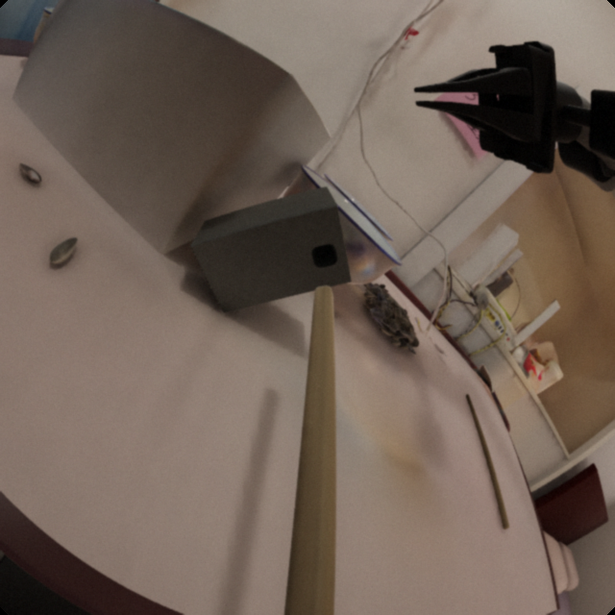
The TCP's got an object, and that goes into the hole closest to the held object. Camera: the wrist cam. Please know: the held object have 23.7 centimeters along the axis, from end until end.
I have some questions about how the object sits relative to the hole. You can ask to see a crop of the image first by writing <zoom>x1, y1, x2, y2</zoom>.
<zoom>240, 190, 400, 350</zoom>
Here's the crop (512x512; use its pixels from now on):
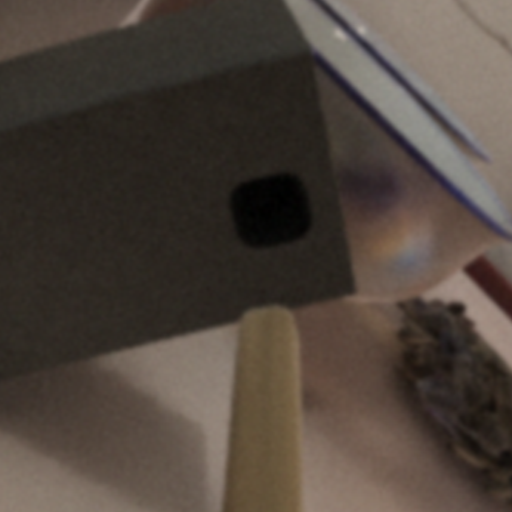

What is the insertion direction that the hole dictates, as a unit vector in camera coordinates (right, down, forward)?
[-0.08, -0.62, 0.78]

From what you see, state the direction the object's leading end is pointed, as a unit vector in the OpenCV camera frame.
[0.06, -0.50, 0.86]

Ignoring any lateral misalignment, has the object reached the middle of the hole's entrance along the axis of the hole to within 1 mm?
no

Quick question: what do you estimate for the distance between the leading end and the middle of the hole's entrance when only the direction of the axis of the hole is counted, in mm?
32.1

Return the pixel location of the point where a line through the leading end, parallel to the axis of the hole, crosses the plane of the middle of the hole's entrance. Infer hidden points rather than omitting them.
[240, 203]

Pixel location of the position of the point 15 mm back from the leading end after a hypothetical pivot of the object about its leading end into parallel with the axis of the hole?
[286, 408]

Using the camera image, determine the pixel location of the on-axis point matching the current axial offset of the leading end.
[305, 336]

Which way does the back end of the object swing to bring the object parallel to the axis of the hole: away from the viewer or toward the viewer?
away

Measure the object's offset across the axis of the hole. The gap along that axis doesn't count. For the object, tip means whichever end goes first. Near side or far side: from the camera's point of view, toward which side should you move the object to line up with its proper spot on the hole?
Far side

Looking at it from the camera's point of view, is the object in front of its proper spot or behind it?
front

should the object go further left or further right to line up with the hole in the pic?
further right
